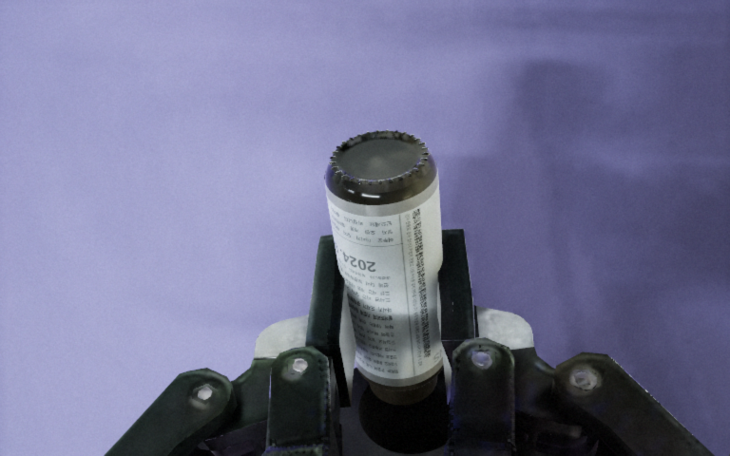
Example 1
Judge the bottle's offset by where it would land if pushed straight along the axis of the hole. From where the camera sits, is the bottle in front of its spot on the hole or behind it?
behind
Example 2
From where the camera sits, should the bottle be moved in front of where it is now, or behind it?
in front
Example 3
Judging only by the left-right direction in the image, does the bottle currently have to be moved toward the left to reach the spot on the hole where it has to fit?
No
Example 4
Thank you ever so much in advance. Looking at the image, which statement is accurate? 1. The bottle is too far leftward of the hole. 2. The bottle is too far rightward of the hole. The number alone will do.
1
